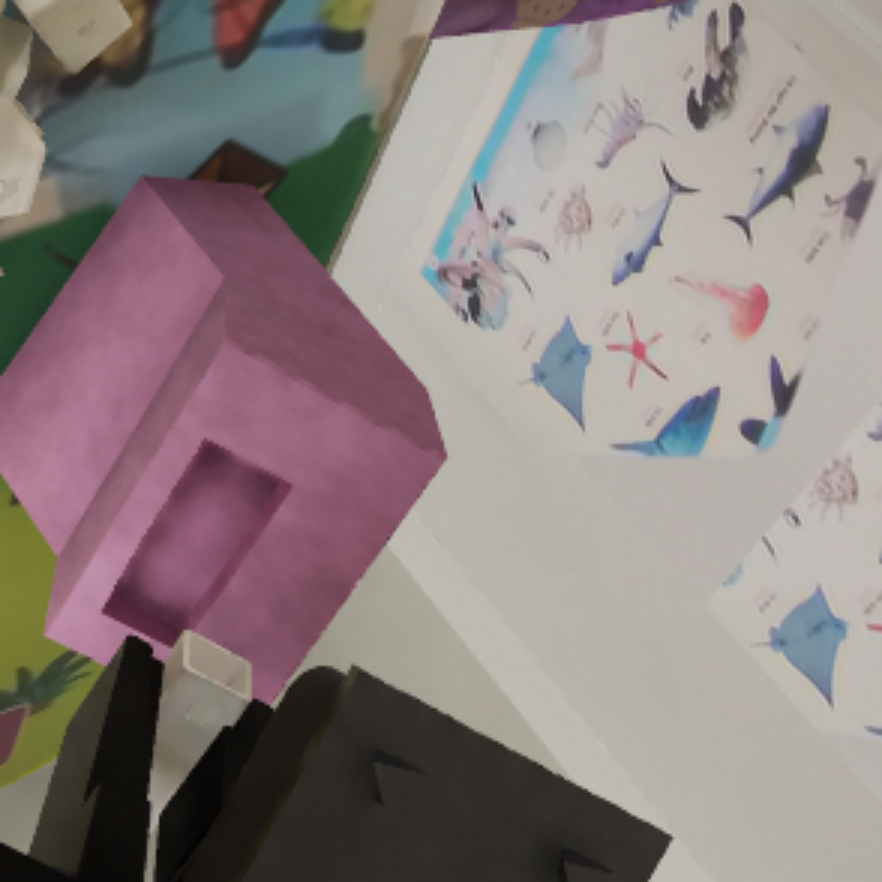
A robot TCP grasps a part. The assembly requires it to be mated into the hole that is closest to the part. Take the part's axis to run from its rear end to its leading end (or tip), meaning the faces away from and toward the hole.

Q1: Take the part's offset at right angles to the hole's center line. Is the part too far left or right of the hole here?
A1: left
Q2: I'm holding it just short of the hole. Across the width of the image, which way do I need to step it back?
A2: To the right.
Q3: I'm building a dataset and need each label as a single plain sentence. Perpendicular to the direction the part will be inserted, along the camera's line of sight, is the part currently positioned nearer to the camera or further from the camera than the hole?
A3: It is positioned further from the camera.
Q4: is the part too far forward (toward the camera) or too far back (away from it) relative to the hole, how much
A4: too far back, 14.1 mm
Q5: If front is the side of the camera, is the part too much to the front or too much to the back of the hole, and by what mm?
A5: Too much to the back, 14.1 mm.
